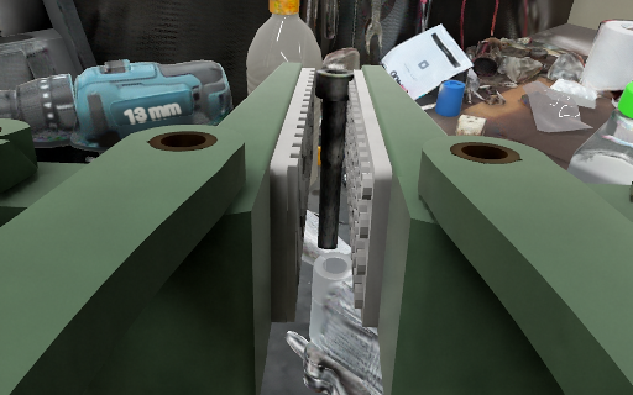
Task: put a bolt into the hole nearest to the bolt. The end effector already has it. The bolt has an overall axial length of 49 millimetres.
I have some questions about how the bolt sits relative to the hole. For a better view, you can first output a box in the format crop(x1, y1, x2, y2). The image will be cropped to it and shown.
crop(240, 150, 420, 330)
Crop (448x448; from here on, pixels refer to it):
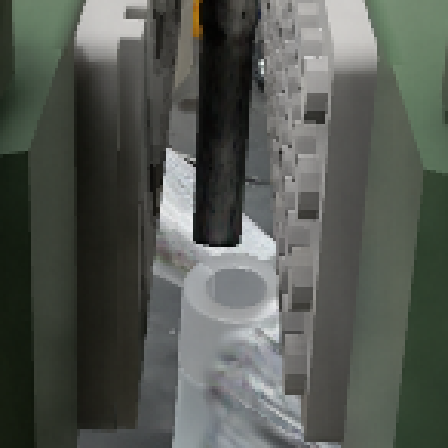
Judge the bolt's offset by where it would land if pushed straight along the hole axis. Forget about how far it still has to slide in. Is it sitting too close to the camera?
No
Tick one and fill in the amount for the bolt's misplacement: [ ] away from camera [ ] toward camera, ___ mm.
Away from camera, 2.7 mm
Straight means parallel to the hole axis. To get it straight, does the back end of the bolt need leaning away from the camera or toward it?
Toward the camera
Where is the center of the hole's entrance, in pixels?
(236, 286)
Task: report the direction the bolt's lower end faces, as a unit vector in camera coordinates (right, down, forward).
[-0.03, 0.86, 0.51]
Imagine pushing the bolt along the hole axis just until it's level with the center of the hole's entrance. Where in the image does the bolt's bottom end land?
(215, 268)
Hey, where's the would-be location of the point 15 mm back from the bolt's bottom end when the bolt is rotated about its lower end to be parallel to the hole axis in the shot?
(224, 131)
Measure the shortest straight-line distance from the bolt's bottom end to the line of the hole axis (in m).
0.0037 m
